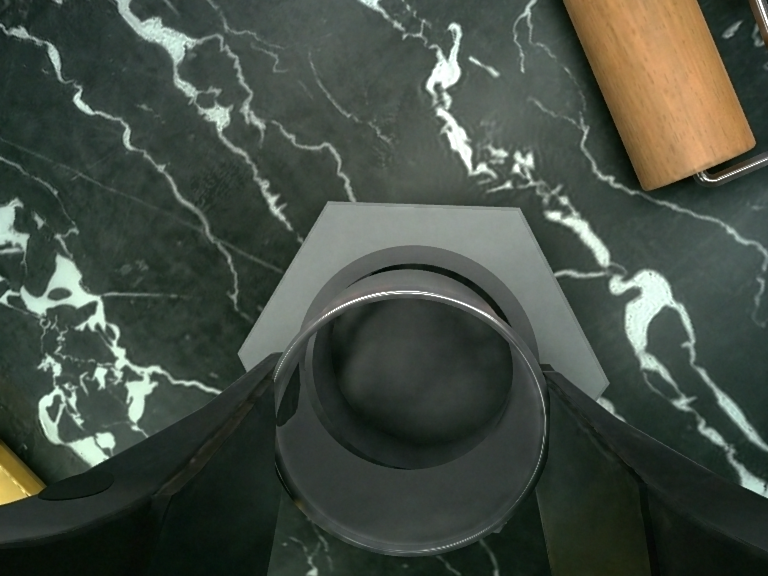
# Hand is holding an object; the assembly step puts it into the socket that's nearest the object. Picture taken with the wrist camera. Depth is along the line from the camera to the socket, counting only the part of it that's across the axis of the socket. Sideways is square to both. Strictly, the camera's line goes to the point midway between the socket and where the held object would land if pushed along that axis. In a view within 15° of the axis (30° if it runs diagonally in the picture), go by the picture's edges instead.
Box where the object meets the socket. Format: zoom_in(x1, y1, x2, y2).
zoom_in(210, 196, 590, 576)
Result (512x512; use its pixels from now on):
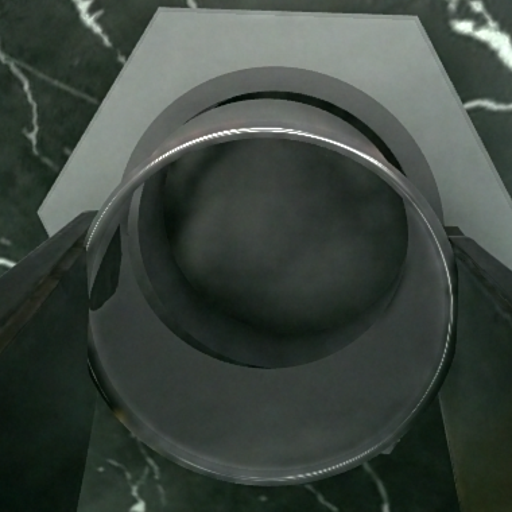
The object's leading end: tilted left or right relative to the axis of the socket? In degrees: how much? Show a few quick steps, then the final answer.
Leading end at (266, 239)
30 mm back along its center line: (265, 301)
If it were straight, that would be at (242, 284)
The difference has a component of 28.5 px right
At about 6.2 px/mm, that's 28.5 / 6.2 = 4.6 mm
Its rear end leans asin(4.6 / 30) = 9° that way, so its leading end points left
Answer: 9° left
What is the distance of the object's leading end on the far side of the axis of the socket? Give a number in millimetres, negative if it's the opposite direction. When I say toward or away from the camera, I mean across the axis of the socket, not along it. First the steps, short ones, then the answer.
Leading end at (266, 239), socket at (274, 232)
Gap along the axis ≈ 7.9 mm
Pushed straight in, it lands at (271, 230)
Its miss has a component of 0.2 px closer to the camera
Scale that way ≈ 4.62 px/mm
Offset = 0.2 / 4.62 = 0.0 mm
Answer: 0.0
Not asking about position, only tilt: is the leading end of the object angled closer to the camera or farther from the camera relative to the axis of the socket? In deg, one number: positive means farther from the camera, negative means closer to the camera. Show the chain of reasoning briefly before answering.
Leading end at (266, 239)
30 mm back along its center line: (265, 301)
If it were straight, that would be at (242, 284)
The difference has a component of 4.7 px farther from the camera
At about 5.88 px/mm, that's 4.7 / 5.88 = 0.8 mm
Its rear end leans asin(0.8 / 30) = 2° that way, so its leading end points closer to the camera
Answer: -2
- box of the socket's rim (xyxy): [137, 90, 418, 367]
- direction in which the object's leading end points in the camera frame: [0.05, -0.19, 0.98]
